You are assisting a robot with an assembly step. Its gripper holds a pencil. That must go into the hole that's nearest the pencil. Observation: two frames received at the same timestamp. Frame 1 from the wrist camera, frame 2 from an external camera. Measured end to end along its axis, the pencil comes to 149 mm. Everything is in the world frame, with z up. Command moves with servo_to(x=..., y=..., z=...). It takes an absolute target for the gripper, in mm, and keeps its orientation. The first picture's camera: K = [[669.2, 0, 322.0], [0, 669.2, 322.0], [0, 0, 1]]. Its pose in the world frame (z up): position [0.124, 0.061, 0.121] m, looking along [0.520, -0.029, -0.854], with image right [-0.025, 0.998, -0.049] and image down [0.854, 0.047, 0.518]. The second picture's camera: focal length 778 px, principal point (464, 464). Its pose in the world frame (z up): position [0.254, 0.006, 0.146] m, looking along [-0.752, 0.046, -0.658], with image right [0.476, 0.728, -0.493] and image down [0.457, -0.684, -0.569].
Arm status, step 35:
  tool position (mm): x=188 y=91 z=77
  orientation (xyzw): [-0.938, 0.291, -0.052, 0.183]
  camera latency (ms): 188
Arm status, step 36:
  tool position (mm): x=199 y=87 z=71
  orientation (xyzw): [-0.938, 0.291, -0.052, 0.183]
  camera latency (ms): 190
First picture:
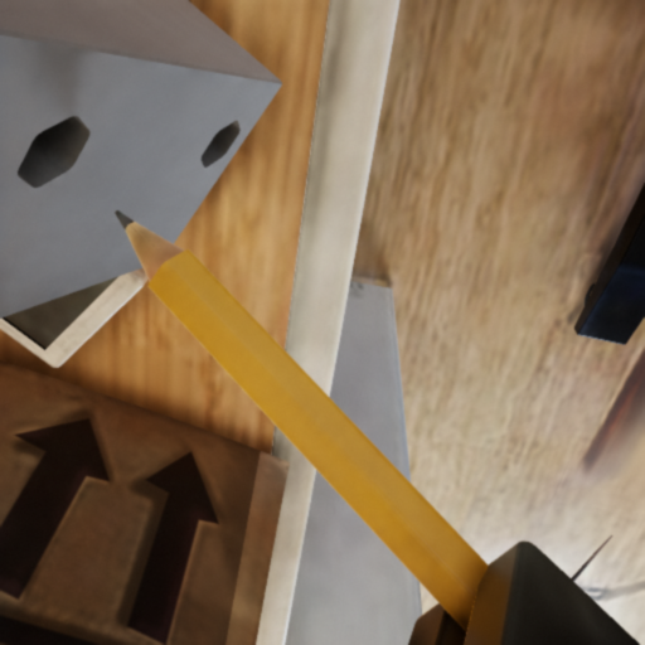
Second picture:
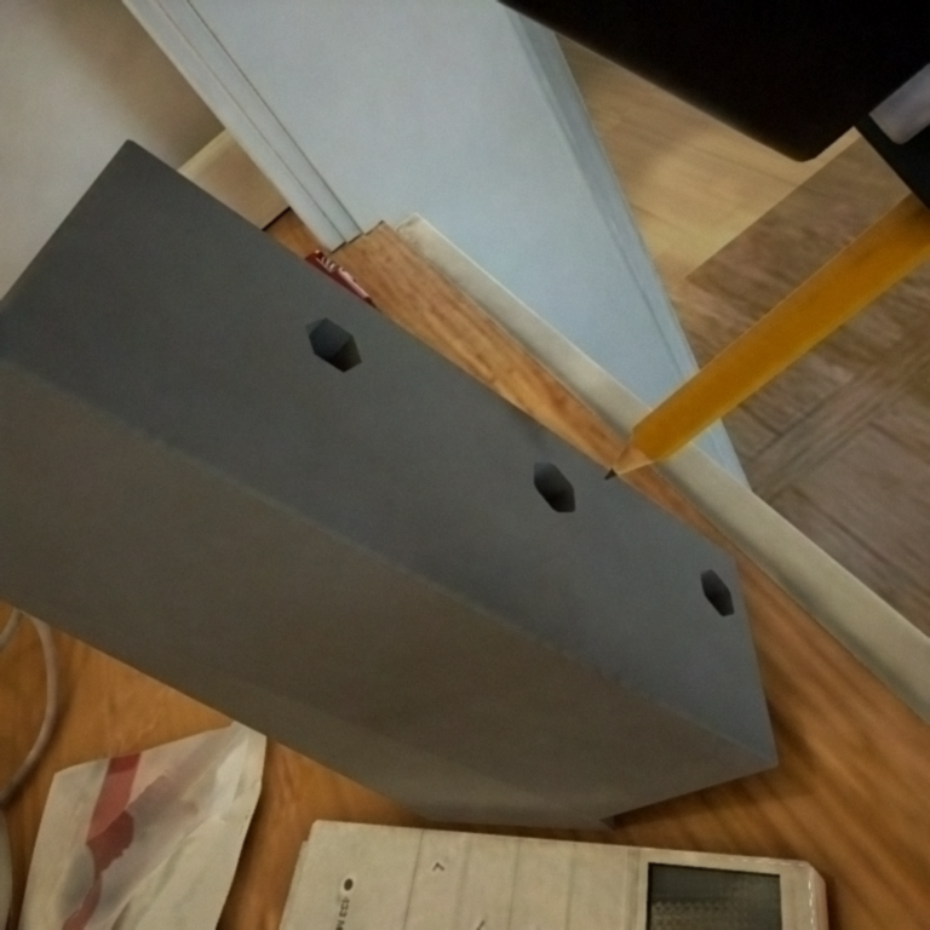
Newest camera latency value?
190 ms
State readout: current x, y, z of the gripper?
x=199 y=87 z=71
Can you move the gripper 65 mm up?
servo_to(x=199, y=87, z=136)
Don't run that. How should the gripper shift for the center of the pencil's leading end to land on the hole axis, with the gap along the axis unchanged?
servo_to(x=196, y=87, z=74)
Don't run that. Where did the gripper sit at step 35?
x=188 y=91 z=77
